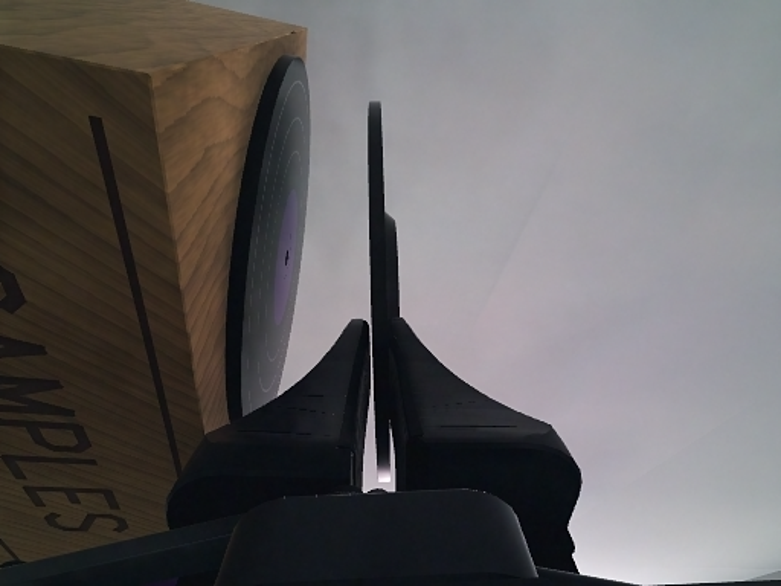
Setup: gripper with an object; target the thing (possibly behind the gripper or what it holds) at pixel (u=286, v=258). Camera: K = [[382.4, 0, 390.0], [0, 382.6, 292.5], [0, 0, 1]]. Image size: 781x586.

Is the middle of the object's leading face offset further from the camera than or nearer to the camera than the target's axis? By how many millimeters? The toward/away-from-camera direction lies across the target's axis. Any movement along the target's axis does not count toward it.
Unclear from this view: somewhere between 9.0 mm nearer and 13.0 mm further. I'd look again from closer, or from another side.
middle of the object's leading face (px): (375, 291)
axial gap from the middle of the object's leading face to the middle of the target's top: 39.5 mm

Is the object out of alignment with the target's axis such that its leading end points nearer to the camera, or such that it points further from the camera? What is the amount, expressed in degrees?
further, 7°

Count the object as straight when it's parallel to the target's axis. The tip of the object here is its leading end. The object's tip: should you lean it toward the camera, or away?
toward
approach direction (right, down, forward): [-0.98, -0.12, -0.16]

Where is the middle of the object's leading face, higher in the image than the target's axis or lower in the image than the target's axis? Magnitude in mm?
lower, 9.6 mm

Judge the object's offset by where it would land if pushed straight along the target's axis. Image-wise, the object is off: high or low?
Low
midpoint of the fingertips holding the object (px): (379, 342)
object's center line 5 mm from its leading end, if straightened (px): (386, 293)
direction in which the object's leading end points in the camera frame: [-1.00, 0.03, -0.02]
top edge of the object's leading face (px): (371, 119)

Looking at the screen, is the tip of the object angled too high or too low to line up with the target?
Too low

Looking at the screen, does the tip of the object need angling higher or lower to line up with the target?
Higher
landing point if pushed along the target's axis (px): (283, 280)
